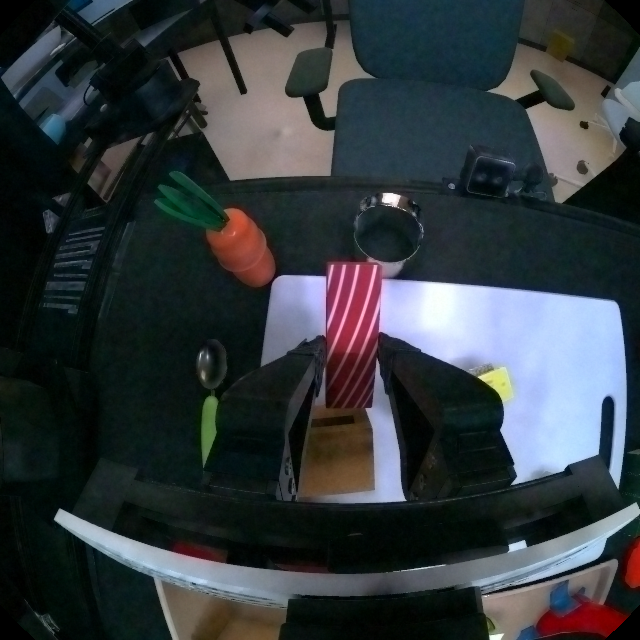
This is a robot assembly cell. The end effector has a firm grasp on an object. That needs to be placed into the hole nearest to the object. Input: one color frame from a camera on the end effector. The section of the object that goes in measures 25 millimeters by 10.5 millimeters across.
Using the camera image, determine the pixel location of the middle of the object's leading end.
(348, 403)
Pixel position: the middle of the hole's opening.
(331, 421)
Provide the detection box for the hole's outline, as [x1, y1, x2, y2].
[309, 415, 355, 427]
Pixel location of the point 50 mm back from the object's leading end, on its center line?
(352, 316)
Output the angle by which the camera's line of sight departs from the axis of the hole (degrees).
64 degrees
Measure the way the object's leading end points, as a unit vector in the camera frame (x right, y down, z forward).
[0.00, 0.95, 0.32]
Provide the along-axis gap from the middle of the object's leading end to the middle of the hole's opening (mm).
14.5 mm
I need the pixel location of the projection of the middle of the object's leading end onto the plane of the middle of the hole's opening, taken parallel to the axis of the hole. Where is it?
(349, 427)
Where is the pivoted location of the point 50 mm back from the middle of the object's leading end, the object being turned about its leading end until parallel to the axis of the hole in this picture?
(339, 312)
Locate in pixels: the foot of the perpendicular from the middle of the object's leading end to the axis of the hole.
(329, 399)
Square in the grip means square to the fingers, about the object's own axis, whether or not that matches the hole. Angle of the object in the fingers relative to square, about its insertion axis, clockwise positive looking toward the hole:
-5°
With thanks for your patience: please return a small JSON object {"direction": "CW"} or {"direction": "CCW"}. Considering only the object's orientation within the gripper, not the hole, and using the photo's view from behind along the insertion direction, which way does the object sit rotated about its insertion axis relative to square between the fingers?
{"direction": "CCW"}
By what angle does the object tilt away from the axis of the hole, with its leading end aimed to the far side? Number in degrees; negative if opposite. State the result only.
13
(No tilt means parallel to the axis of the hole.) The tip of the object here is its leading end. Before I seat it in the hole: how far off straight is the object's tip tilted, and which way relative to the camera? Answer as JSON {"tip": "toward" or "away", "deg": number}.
{"tip": "away", "deg": 13}
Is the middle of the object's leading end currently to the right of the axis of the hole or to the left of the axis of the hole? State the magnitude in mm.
right, 10.1 mm
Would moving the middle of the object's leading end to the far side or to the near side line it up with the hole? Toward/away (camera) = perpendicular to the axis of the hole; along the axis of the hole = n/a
far side
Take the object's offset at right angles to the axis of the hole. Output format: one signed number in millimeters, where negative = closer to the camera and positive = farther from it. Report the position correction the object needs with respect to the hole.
9.7
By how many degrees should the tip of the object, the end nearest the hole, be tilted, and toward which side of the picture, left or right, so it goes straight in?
6° to the right
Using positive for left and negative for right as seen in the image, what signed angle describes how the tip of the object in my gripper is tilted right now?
6°
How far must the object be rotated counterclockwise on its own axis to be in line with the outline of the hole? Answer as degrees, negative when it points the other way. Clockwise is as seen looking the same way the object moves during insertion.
-2
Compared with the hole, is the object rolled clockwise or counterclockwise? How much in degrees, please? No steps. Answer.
counterclockwise, 2 degrees
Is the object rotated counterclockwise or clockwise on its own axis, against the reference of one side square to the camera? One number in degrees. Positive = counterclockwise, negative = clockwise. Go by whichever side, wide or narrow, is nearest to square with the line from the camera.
9
